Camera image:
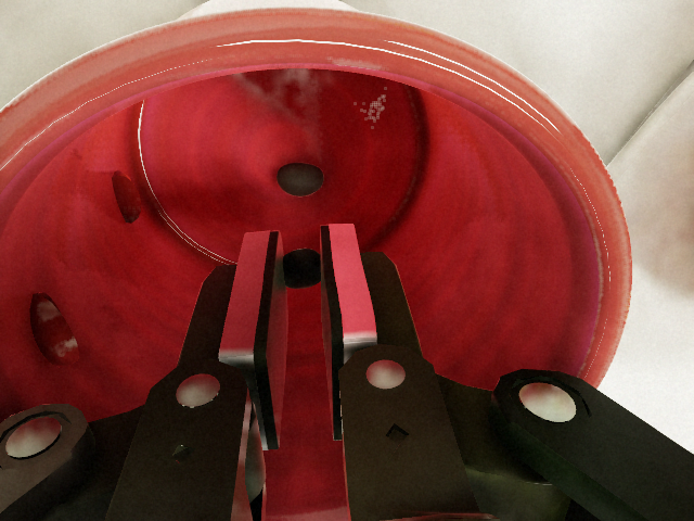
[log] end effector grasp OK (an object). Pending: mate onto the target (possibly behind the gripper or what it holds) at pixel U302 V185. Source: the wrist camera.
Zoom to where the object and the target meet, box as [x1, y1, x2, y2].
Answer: [210, 150, 360, 300]
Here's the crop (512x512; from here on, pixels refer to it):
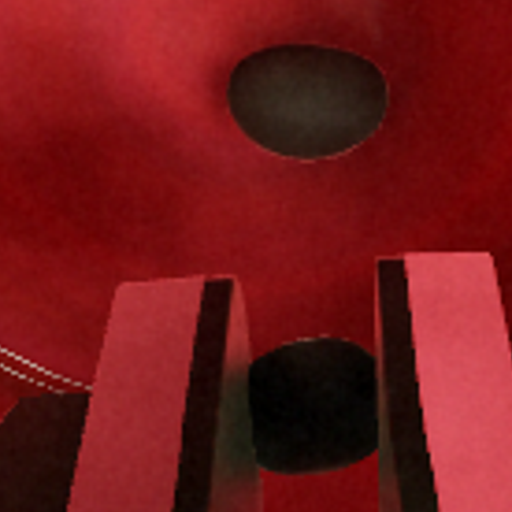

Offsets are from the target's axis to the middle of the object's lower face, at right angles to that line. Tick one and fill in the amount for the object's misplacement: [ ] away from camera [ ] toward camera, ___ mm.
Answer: Away from camera, 2 mm

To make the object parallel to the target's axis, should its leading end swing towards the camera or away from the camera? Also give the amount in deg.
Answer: away, 9 degrees

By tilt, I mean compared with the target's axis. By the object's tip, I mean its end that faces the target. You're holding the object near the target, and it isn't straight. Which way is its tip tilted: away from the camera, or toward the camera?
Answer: toward

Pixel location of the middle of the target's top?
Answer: (314,121)

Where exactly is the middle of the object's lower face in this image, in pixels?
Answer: (311,384)

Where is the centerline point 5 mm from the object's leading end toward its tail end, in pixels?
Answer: (317,441)

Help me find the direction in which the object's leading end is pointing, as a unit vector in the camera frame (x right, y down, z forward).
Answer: [-0.14, -0.67, 0.73]

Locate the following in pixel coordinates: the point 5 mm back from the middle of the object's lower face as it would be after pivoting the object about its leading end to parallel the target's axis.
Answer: (317,431)

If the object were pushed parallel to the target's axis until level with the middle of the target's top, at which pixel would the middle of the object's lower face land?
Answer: (284,151)
